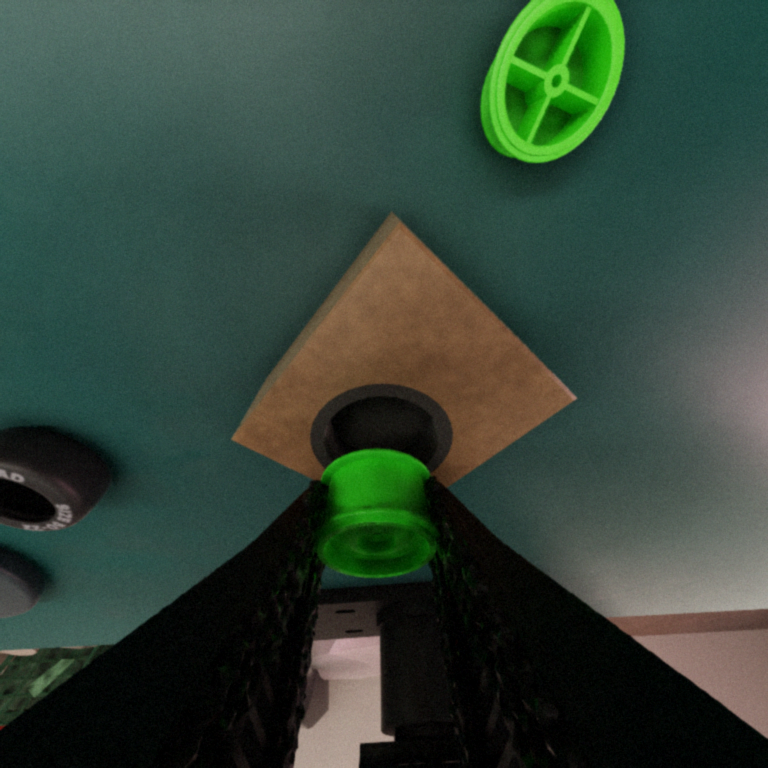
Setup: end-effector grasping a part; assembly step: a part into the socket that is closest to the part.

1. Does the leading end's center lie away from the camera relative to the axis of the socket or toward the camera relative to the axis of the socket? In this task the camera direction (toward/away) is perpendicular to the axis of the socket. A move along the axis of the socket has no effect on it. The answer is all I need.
Away
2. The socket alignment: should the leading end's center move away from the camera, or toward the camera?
Toward
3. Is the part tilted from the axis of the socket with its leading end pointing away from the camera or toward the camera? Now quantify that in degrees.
Toward, 3°
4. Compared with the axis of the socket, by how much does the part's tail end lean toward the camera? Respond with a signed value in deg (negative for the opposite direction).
-3
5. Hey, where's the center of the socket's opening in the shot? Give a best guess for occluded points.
(381, 442)
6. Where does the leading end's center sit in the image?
(376, 481)
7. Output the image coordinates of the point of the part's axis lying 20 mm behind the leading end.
(376, 546)
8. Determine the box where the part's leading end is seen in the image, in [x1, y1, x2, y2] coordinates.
[322, 444, 430, 510]
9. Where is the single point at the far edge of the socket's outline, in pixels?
(382, 480)
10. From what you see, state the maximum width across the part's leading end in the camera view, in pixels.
108 px
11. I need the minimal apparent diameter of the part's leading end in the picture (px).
66 px
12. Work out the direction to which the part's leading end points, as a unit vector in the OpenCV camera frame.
[-0.02, -0.59, 0.80]
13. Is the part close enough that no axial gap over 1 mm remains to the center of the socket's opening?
No
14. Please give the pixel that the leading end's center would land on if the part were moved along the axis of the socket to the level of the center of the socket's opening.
(376, 466)
